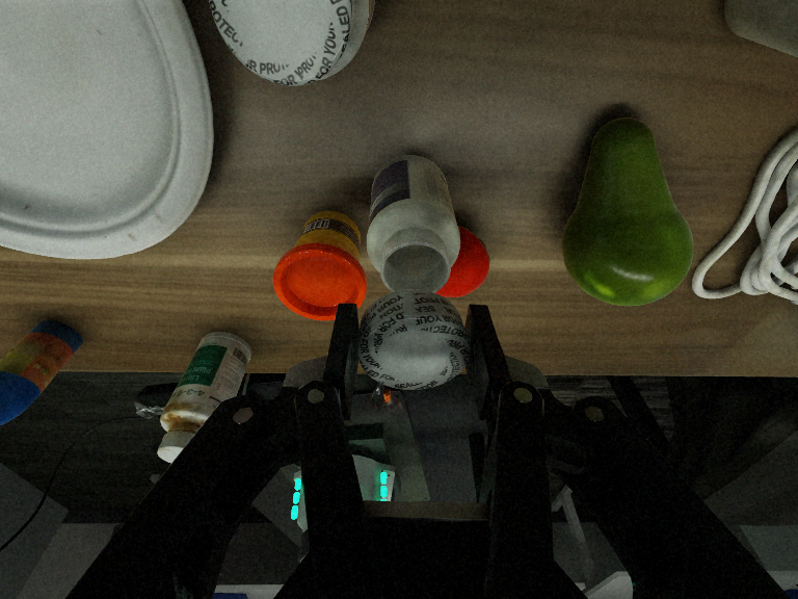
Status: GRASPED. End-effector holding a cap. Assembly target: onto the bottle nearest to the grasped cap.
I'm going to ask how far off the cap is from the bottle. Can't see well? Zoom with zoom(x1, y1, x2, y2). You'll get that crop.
zoom(330, 220, 520, 410)
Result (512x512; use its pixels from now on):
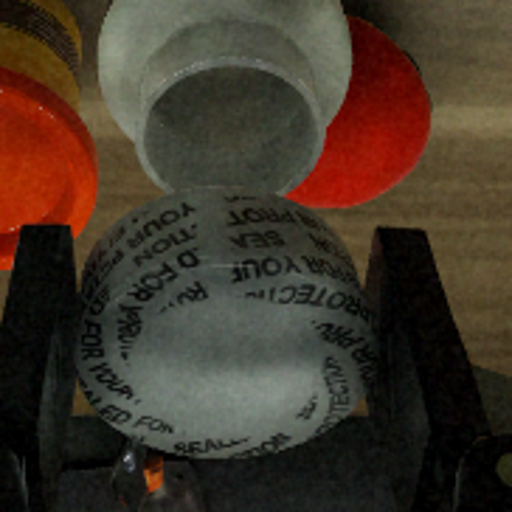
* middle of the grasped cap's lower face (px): (215, 283)
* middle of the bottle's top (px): (230, 139)
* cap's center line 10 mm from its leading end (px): (219, 334)
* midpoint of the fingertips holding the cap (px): (221, 265)
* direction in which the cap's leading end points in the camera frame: [-0.03, -0.64, 0.76]
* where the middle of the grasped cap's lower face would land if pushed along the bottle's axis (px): (209, 150)
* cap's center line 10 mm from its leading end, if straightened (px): (217, 335)
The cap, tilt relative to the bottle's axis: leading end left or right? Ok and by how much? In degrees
1° left
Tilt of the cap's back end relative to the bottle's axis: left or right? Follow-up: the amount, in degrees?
1° right
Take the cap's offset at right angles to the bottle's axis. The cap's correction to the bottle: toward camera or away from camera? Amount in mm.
Toward camera, 2.0 mm.
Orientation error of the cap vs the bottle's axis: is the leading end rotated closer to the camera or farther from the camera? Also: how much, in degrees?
1° farther
